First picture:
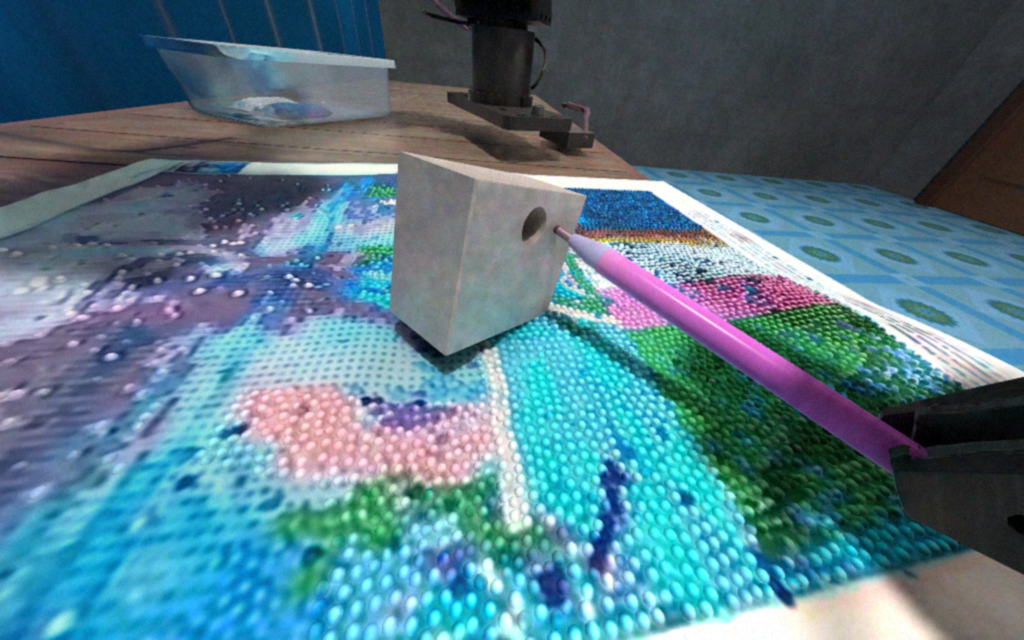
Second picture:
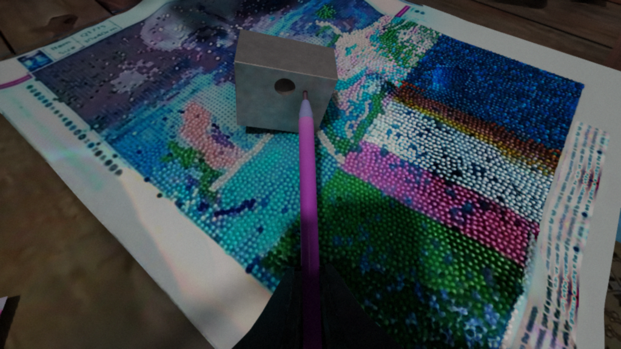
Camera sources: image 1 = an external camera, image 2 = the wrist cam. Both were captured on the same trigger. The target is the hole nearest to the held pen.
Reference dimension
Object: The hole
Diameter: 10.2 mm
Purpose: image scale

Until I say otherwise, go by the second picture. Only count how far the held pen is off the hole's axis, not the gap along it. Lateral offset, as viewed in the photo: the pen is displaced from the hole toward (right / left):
Right
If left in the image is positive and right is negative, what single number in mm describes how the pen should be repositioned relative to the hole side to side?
+10 mm
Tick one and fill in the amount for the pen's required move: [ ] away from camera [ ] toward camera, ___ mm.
Toward camera, 2 mm
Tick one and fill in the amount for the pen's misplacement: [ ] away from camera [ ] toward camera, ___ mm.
Away from camera, 2 mm
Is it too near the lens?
No
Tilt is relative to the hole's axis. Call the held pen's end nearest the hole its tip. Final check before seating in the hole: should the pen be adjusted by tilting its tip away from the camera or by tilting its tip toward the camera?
It should be adjusted by tilting its tip 11° away from the camera.
